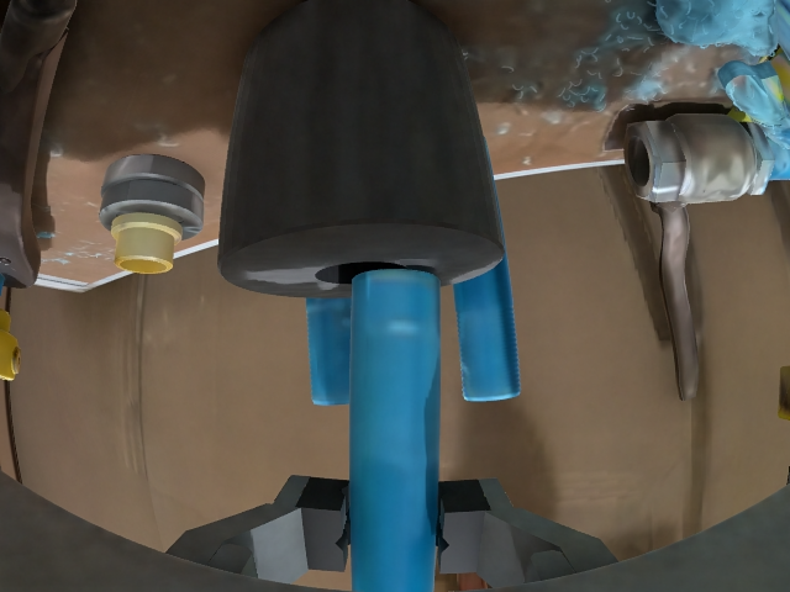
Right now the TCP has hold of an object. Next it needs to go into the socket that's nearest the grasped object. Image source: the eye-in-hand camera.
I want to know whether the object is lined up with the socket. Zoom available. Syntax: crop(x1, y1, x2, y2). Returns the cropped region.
crop(150, 142, 600, 592)
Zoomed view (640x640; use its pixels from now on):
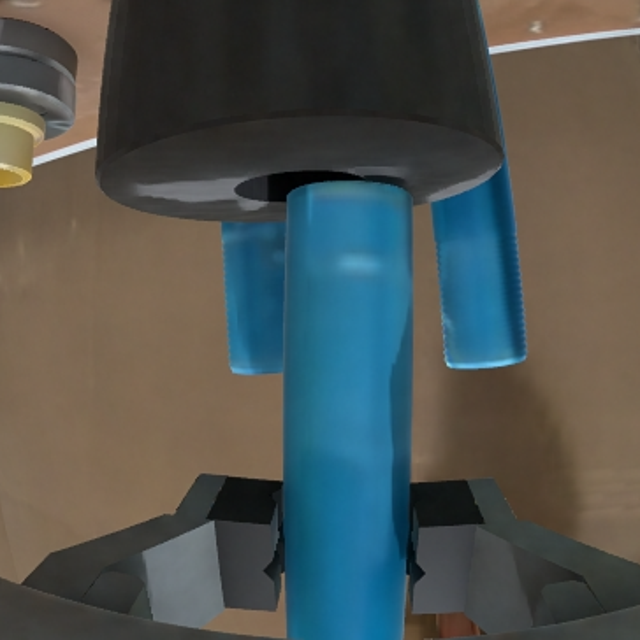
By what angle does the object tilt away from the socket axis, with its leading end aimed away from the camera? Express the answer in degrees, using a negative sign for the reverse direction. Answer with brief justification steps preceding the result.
If it were straight, the object would be seen about 78° from end-on
It's seen about 77° from end-on
Its back end leans 78 - 77 = 1° nearer to the camera, so its leading end points further from the camera
=> +1
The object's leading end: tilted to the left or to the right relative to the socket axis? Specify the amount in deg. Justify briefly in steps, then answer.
Leading end at (349, 196)
50 mm back along its center line: (346, 484)
If it were straight, that would be at (371, 481)
The difference has a component of 24.9 px to the left
At about 5.86 px/mm, that's 24.9 / 5.86 = 4.2 mm
Its back end leans asin(4.2 / 50) = 5° that way, so its leading end points to the right
=> 5° right
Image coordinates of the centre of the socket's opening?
(300, 188)
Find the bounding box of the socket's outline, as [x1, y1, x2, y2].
[234, 170, 367, 202]
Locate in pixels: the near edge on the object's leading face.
(352, 180)
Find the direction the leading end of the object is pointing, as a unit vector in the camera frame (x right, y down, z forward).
[0.01, -0.98, 0.19]
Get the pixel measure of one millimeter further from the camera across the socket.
1.4
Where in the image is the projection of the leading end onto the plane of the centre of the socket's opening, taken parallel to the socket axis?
(349, 188)
